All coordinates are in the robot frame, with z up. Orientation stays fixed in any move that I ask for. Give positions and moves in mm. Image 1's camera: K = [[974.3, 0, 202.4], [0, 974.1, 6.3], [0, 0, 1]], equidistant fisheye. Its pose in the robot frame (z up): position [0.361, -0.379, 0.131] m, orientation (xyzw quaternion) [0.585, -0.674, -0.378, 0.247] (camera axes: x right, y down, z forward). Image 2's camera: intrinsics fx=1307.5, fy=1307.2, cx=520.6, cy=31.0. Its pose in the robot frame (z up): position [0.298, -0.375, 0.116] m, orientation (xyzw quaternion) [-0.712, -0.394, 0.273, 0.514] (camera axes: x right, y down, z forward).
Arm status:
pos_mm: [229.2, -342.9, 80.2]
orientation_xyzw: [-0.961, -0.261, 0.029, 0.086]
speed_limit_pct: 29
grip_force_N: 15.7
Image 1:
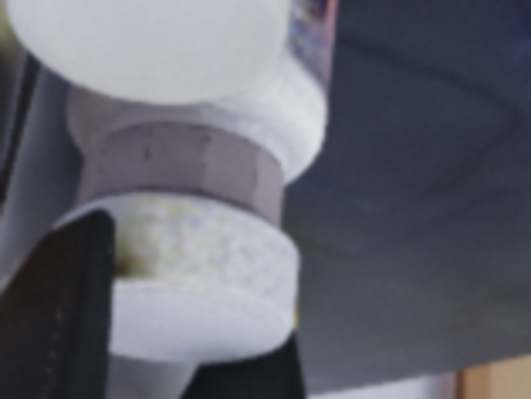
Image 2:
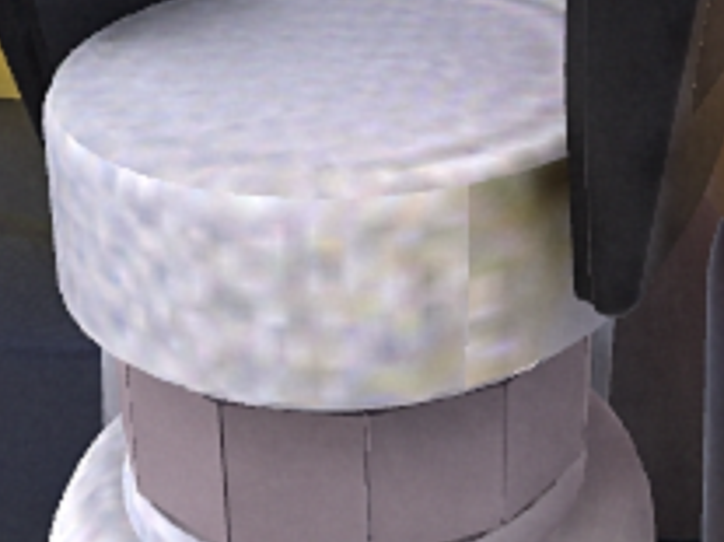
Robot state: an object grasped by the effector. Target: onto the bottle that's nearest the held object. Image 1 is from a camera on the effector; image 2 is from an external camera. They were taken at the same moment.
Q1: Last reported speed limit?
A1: 29%
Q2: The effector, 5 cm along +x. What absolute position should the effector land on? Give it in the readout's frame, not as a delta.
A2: [279.2, -342.9, 80.2]
